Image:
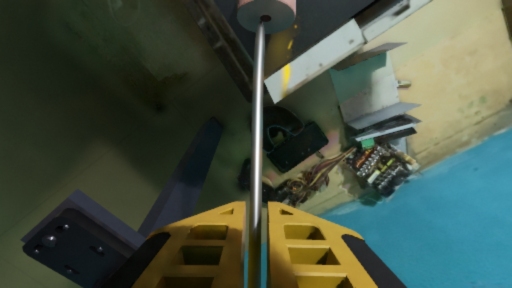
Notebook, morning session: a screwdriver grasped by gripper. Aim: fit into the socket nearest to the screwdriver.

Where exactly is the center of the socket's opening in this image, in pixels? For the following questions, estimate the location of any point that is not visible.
(265, 18)

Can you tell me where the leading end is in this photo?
(260, 21)

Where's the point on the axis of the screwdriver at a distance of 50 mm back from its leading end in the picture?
(258, 113)

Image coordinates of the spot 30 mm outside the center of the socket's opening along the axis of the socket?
(263, 75)

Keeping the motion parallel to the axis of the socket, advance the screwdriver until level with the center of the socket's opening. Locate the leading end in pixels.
(261, 16)

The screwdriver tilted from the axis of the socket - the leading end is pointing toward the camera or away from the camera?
away

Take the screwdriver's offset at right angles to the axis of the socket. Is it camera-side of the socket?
Yes.

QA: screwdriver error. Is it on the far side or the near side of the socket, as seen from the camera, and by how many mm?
Near side, 1.6 mm

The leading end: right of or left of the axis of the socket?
left

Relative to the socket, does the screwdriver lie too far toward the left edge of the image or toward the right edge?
It lies too far toward the left edge.

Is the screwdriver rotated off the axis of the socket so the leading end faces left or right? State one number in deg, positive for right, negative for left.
-1

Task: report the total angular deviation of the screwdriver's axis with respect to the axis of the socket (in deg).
12°
